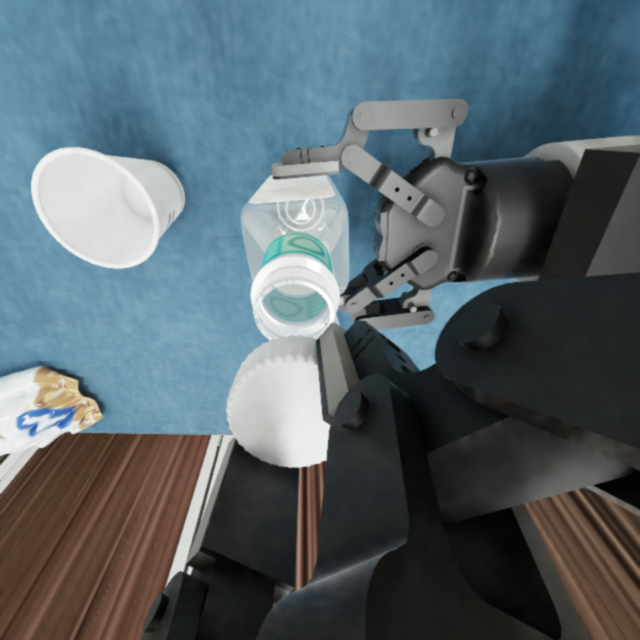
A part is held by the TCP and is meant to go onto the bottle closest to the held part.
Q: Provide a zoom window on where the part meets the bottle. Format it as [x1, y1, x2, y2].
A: [190, 230, 420, 460]
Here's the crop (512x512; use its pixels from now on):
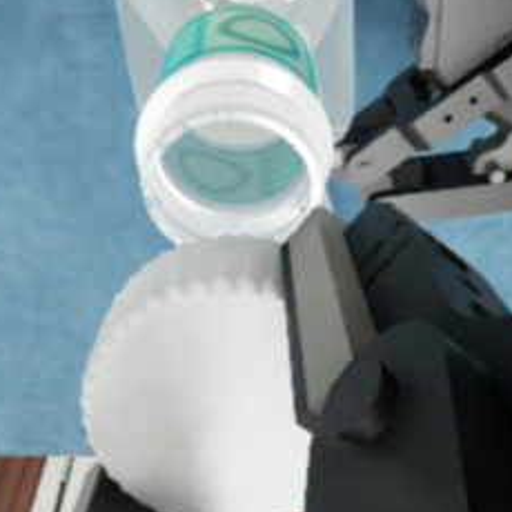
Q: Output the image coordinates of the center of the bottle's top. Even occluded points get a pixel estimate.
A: (232, 192)
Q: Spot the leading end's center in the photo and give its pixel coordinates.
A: (236, 354)
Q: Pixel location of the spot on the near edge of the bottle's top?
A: (236, 111)
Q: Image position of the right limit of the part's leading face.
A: (367, 359)
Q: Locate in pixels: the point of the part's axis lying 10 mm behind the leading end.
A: (233, 398)
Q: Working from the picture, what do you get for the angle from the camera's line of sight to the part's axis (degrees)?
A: 32.2
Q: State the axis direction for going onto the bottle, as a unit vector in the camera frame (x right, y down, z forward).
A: [-0.04, -0.53, 0.84]
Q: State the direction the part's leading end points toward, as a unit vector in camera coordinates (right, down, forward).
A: [-0.04, -0.33, 0.94]
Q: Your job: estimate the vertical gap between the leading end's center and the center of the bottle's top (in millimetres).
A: 30.0
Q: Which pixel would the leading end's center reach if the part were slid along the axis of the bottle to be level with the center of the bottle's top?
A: (241, 230)
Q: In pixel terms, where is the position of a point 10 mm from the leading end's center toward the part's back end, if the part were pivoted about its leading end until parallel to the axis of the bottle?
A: (234, 412)
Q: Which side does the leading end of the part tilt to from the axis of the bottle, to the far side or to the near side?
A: far side
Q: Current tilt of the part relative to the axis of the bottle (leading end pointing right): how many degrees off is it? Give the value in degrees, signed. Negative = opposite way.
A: +1.0
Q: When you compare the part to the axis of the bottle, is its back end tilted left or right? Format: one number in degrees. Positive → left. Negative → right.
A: +1.0
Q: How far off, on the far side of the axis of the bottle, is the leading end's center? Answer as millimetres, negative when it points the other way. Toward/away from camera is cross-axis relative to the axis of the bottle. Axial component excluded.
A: +7.8
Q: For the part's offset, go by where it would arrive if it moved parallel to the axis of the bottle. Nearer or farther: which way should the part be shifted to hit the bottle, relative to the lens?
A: Nearer
